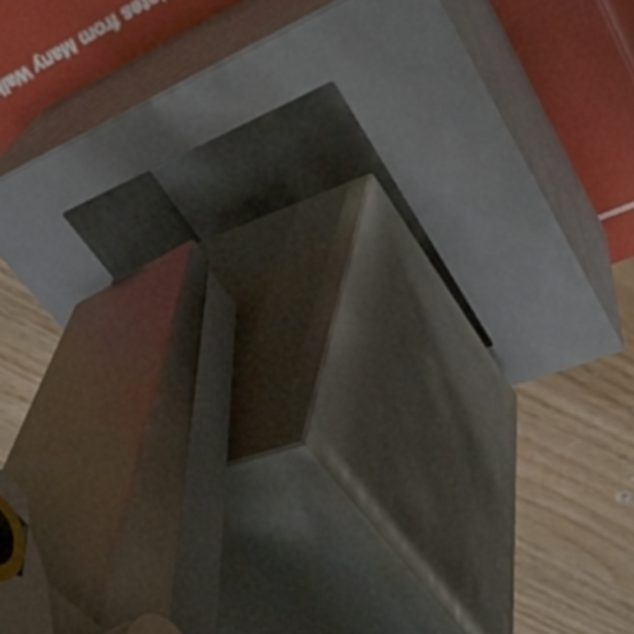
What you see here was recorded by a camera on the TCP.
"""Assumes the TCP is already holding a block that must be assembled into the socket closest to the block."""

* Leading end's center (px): (317, 337)
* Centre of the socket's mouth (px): (279, 279)
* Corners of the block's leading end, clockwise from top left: (113, 276), (371, 171), (518, 397), (277, 462)
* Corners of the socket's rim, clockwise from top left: (61, 213), (333, 80), (494, 345), (237, 432)
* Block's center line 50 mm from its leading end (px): (251, 587)
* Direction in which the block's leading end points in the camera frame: [0.15, -0.59, 0.79]
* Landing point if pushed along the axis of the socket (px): (324, 312)
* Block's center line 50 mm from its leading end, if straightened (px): (253, 570)
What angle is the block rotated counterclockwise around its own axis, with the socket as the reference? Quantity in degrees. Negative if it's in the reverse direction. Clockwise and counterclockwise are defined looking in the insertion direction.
0
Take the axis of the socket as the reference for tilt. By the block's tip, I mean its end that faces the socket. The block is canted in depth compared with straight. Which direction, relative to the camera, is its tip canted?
Toward the camera
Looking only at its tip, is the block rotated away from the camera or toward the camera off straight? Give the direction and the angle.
Toward the camera, 5°
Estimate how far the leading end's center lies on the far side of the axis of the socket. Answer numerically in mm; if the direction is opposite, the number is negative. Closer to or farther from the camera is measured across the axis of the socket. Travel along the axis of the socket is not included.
+4.1
